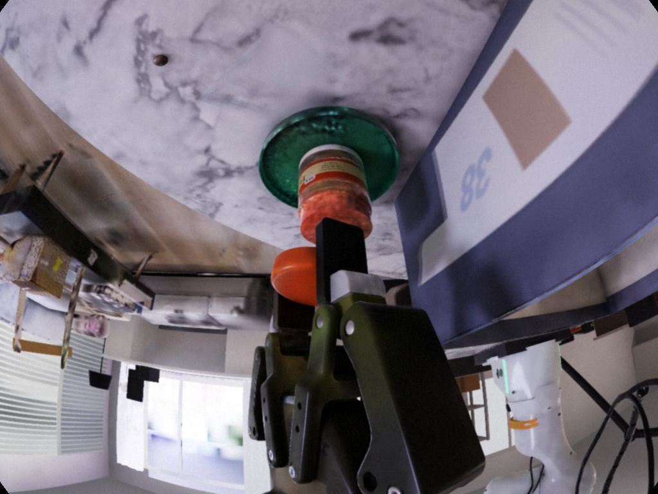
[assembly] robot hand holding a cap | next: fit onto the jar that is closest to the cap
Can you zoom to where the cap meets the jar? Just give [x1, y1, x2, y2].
[210, 170, 410, 370]
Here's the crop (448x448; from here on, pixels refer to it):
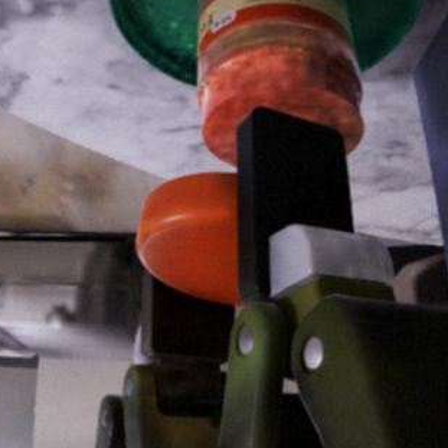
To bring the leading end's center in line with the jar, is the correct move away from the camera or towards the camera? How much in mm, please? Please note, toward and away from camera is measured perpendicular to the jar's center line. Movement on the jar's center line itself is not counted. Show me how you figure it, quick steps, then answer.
Leading end at (240, 227), jar at (283, 134)
Gap along the axis ≈ 25.8 mm
Pushed straight on, it lands at (239, 128)
Its miss has a component of 7.6 px towards the camera
Scale that way ≈ 2.27 px/mm
Offset = 7.6 / 2.27 = 3.3 mm
Answer: Away, 3.3 mm
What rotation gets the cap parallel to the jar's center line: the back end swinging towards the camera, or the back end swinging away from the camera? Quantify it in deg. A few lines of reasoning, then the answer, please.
If it were straight, the cap would be seen about 66° from end-on
It's seen about 61° from end-on
Its back end leans 66 - 61 = 5° towards the camera, so its leading end points away from the camera
Answer: Away, 5°
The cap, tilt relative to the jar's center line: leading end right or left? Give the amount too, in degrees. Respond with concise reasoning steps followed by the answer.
Leading end at (240, 227)
10 mm back along its center line: (234, 268)
If it were straight, that would be at (240, 270)
The difference has a component of 6.1 px left
At about 4.73 px/mm, that's 6.1 / 4.73 = 1.3 mm
Its back end leans asin(1.3 / 10) = 7° that way, so its leading end points right
Answer: Right, 7°
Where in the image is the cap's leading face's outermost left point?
(143, 219)
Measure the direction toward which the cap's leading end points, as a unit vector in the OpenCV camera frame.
[0.10, -0.82, 0.56]
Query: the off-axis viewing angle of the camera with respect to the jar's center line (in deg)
57°
